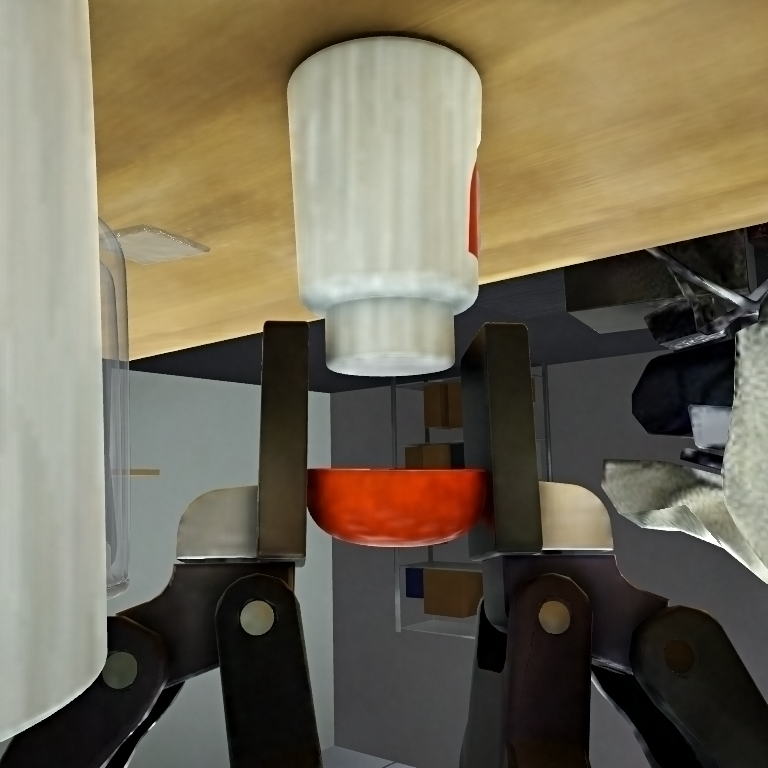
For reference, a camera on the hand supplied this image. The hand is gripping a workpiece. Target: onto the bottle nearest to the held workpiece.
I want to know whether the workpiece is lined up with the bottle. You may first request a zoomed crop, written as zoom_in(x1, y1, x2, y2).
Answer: zoom_in(280, 290, 540, 550)
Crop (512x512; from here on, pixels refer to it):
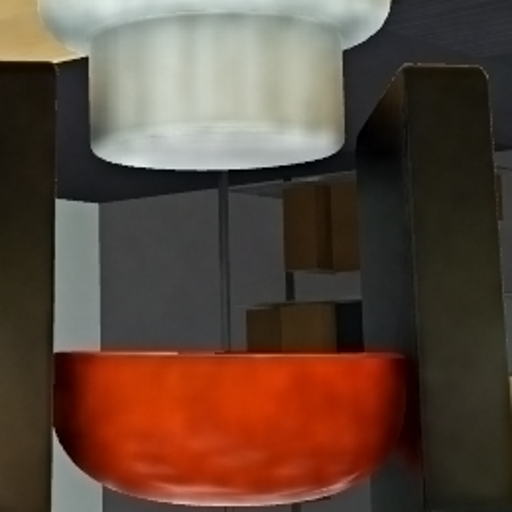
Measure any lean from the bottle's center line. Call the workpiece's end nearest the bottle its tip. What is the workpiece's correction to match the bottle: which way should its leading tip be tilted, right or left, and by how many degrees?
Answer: Left, 2 degrees
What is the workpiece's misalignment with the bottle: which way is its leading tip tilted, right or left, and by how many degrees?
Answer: Right, 2 degrees
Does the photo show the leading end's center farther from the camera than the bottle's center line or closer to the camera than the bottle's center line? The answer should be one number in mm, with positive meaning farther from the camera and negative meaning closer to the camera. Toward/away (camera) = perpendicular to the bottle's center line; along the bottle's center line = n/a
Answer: -2.8
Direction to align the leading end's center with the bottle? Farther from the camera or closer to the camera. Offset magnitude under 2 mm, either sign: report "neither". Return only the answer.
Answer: Farther
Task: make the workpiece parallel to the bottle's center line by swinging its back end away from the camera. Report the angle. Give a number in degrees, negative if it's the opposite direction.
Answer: -2
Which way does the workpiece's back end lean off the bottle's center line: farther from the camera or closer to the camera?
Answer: Farther
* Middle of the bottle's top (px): (217, 153)
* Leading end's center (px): (227, 352)
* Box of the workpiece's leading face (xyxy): [47, 351, 407, 354]
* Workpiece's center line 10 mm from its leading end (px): (227, 474)
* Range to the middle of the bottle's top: 13.0 cm
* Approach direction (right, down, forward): [-0.02, -0.99, 0.13]
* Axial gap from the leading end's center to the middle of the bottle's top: 17.2 mm
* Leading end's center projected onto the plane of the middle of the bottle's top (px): (222, 148)
